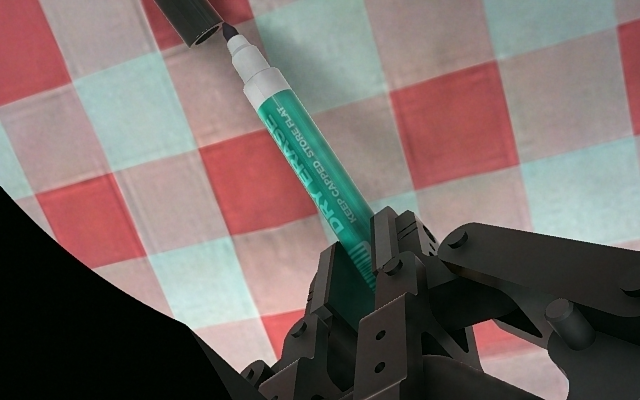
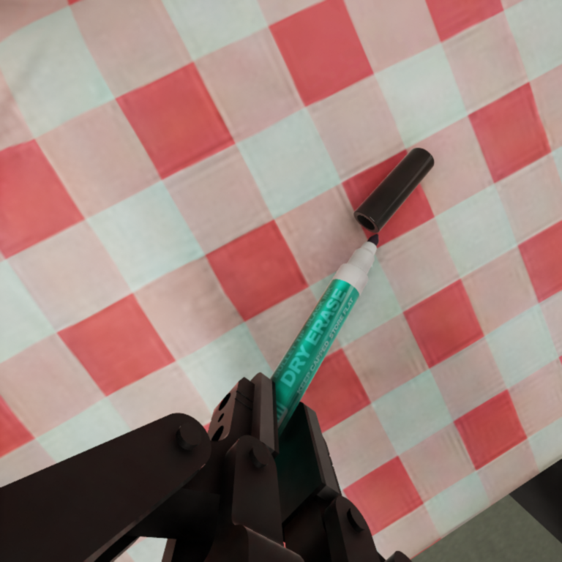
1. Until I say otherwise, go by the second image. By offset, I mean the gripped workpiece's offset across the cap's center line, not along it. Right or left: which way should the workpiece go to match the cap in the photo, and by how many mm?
Left, 8 mm

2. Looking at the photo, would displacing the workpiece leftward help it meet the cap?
Yes

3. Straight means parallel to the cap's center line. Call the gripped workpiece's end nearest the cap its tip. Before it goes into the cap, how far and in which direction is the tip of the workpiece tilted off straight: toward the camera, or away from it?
19.7° away from the camera

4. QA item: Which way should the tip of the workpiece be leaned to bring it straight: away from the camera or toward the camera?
The tip should be leaned 19.7° toward the camera.

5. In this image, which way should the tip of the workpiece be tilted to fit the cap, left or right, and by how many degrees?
Right, 8.0 degrees

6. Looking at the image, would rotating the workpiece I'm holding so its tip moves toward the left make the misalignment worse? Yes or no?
Yes

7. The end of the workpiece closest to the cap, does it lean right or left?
It leans left.
